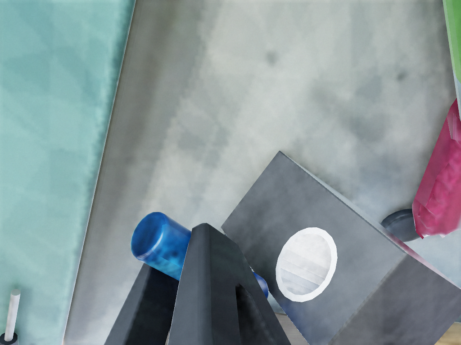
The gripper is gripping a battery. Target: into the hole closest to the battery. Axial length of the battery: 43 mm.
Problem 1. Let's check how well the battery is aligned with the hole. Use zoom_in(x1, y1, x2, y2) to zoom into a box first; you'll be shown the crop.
zoom_in(120, 85, 380, 345)
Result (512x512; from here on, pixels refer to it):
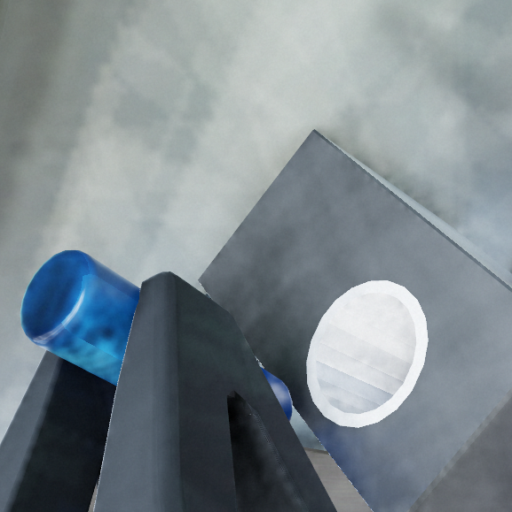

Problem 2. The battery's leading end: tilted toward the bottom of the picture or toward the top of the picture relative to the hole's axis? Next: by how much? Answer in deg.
Down, 6 deg

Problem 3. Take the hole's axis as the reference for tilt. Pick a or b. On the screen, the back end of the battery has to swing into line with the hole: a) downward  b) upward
a

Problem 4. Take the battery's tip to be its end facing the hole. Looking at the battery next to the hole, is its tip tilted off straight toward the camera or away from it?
Its tip is tilted off away from the camera.

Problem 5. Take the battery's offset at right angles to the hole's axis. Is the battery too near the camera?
No

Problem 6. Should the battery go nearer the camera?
Yes
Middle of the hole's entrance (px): (364, 351)
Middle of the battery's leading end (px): (264, 416)
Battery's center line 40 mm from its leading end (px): (66, 306)
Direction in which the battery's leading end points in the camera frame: [0.55, 0.48, 0.68]
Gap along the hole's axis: 2.0 mm
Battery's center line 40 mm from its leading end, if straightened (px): (25, 329)
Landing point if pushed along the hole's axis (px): (273, 419)
